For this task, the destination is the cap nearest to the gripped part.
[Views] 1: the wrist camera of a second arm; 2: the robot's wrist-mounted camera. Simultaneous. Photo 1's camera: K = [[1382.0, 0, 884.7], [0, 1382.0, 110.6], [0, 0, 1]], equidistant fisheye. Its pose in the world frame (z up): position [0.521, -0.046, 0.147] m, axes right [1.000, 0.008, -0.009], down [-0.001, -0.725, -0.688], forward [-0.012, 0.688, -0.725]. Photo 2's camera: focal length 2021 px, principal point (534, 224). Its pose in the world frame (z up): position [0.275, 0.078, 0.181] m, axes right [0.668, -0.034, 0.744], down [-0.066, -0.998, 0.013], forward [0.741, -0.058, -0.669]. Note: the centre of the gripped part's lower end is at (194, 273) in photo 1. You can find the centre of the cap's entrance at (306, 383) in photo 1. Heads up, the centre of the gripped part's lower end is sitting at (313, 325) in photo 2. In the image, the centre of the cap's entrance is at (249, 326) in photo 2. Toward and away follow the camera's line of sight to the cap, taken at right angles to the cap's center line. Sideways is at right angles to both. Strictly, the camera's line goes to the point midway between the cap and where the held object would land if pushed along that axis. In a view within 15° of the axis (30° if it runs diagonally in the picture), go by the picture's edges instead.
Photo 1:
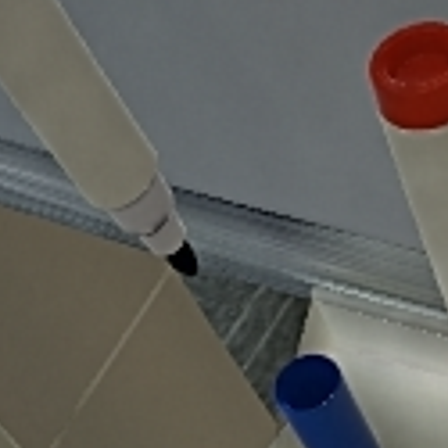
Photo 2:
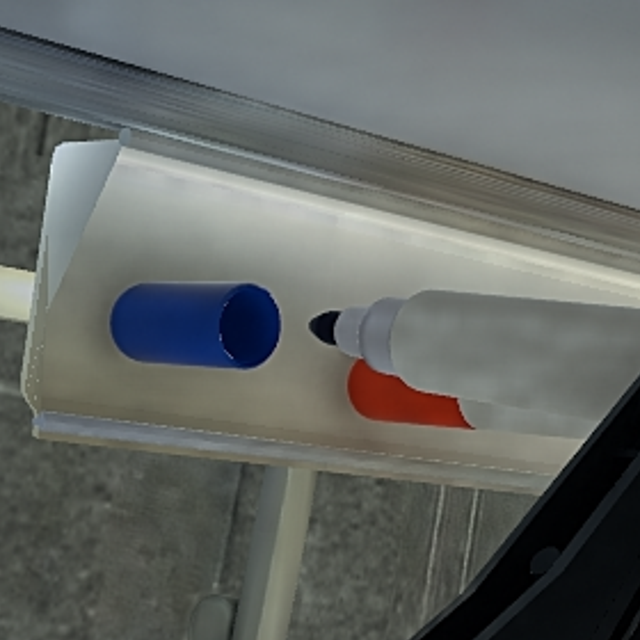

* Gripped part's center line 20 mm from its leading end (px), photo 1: (123, 178)
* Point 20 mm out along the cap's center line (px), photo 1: (258, 301)
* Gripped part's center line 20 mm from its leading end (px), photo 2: (426, 340)
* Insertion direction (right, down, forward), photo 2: [-0.74, -0.01, 0.67]
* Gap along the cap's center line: 22.7 mm
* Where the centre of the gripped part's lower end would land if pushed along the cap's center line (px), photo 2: (186, 316)
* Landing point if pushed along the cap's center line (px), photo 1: (252, 367)
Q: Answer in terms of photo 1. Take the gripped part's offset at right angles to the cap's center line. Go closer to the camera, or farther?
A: Closer.
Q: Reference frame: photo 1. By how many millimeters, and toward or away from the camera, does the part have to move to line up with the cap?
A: 8.1 mm toward the camera.
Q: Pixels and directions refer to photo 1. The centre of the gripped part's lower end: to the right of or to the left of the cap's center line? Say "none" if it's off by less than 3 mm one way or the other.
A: Left
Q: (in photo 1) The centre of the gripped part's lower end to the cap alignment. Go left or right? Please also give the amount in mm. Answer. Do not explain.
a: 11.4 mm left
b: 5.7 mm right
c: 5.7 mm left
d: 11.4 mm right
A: b
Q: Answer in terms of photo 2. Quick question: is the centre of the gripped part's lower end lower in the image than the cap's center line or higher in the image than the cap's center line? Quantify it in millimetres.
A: 0.6 mm higher
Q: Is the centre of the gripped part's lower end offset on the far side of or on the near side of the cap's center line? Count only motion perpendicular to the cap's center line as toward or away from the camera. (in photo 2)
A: Near side
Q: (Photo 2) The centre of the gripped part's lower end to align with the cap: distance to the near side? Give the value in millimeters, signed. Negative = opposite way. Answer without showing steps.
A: -9.8
